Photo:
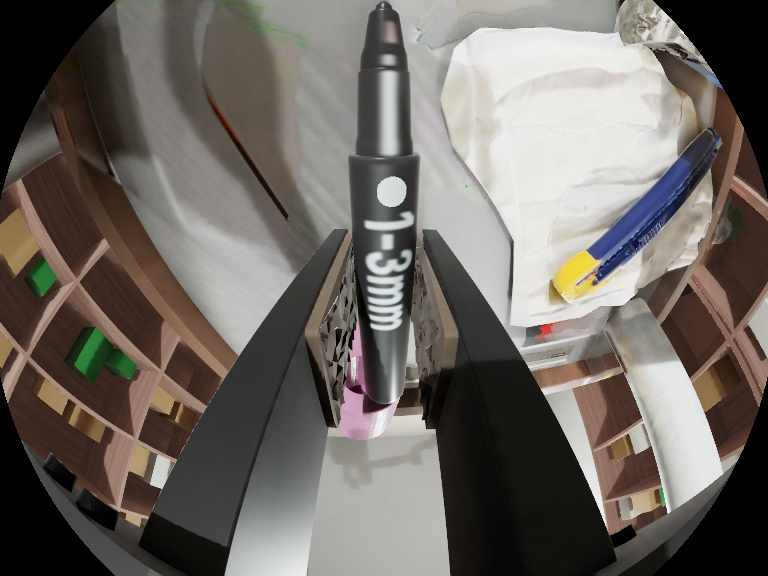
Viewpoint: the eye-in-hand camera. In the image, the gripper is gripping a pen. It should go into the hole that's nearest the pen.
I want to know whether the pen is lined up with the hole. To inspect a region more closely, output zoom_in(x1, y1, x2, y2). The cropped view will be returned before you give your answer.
zoom_in(250, 260, 480, 490)
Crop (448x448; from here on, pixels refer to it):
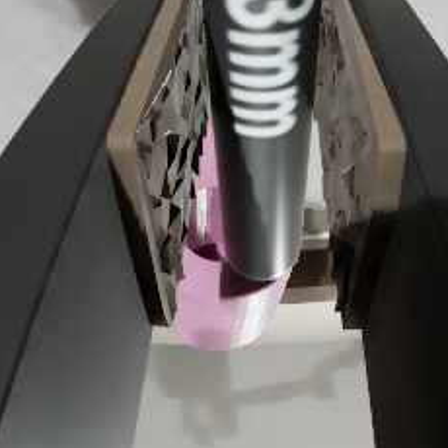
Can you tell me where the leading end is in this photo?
[262, 252]
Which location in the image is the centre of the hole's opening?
[220, 222]
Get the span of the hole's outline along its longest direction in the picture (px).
87 px
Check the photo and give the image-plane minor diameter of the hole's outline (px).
75 px
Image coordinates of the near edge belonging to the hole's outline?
[213, 261]
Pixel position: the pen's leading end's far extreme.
[266, 223]
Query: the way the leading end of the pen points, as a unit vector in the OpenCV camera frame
[0.00, 0.80, 0.59]
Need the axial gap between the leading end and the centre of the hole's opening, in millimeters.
2.0 mm
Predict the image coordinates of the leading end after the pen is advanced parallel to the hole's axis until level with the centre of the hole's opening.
[261, 256]
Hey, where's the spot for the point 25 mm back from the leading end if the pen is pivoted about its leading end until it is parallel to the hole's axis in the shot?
[276, 190]
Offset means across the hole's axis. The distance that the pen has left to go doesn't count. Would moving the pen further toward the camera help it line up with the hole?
No
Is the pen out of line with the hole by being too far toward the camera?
Yes
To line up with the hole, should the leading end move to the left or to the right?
Left
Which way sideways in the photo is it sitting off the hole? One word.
right
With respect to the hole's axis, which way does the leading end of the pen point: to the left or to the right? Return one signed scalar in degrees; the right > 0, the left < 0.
6
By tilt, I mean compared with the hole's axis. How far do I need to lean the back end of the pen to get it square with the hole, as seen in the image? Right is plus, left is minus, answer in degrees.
6°
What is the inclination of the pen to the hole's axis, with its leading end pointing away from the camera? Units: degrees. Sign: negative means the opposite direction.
-6
